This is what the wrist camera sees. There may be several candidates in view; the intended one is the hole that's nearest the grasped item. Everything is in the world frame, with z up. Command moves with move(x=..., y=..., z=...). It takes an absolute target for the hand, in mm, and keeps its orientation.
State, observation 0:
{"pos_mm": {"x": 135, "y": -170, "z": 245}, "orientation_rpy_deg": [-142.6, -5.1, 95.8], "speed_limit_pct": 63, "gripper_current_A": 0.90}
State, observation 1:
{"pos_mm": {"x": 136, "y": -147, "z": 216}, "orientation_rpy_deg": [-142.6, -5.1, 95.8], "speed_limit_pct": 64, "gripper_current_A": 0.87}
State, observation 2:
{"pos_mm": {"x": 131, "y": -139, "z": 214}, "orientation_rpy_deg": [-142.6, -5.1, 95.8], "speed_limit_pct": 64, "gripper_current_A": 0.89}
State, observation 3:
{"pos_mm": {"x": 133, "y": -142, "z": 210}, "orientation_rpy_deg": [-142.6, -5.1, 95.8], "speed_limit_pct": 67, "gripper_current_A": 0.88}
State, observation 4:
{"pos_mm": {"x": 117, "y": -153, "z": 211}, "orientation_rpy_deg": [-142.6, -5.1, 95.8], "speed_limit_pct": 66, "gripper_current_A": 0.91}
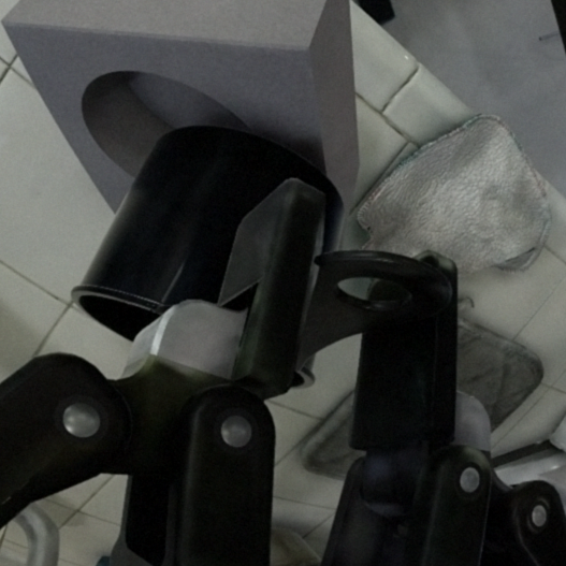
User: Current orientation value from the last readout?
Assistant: [-142.6, -5.1, 95.8]

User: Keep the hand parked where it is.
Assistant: move(x=117, y=-153, z=211)
